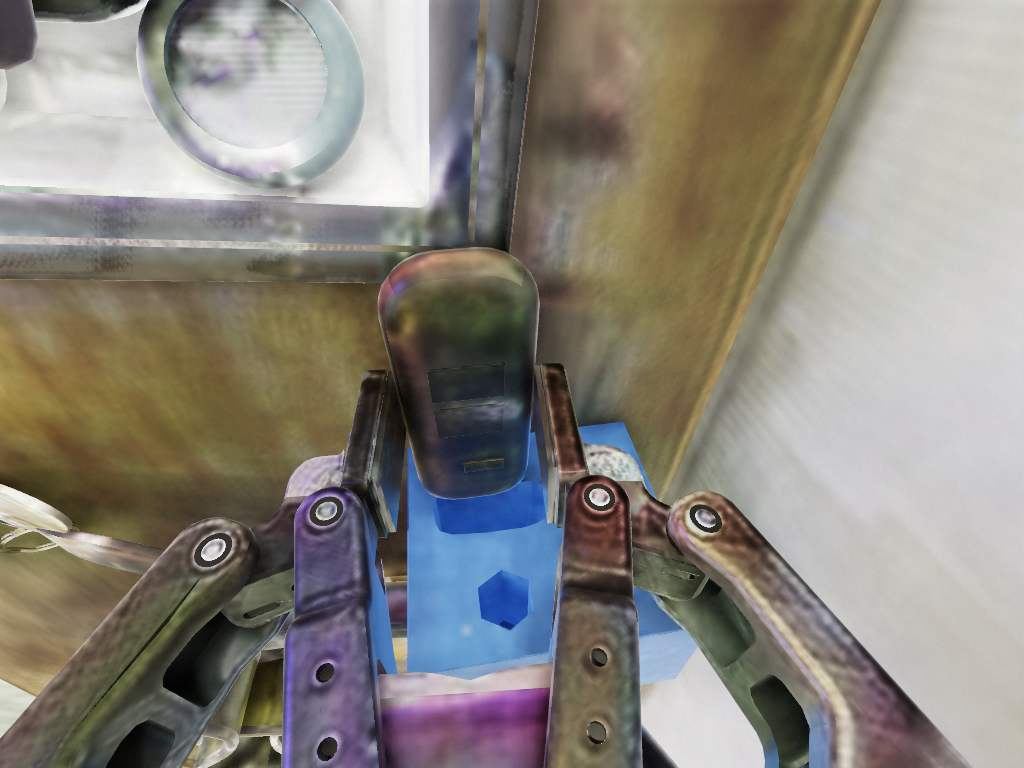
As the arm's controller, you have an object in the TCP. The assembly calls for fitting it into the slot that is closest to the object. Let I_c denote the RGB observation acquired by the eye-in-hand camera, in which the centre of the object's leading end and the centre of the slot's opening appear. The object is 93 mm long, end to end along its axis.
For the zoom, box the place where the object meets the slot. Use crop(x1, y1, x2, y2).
crop(170, 80, 720, 630)
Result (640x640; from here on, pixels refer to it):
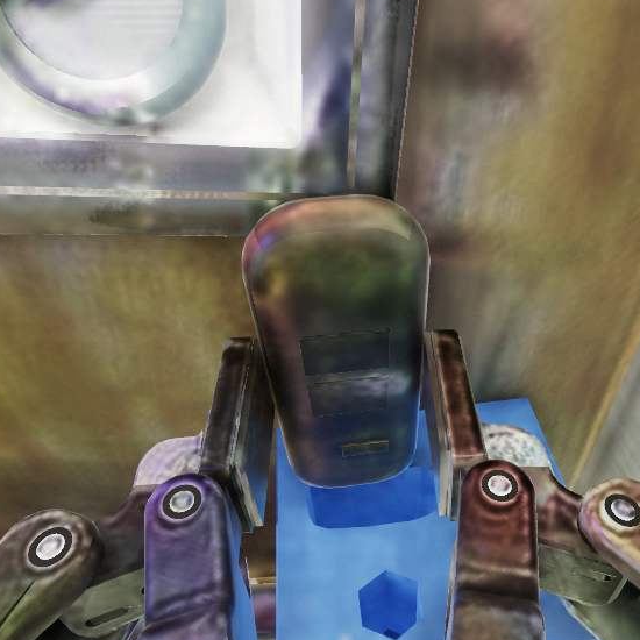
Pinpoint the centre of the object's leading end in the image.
(354, 473)
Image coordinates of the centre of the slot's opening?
(375, 497)
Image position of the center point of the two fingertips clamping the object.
(346, 360)
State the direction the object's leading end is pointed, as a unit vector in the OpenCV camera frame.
[-0.01, 0.66, 0.75]
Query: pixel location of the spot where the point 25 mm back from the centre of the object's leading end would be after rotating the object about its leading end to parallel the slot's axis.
(349, 418)
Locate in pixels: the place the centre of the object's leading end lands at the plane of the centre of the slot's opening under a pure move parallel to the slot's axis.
(355, 479)
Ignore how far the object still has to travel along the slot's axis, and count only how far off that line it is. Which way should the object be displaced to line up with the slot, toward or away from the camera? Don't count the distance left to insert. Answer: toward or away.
toward
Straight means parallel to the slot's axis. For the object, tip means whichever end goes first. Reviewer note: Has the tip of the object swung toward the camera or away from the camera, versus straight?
The tip has swung 6° away from the camera.
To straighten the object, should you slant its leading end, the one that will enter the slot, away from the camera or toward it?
toward
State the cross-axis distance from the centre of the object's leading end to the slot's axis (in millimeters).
9
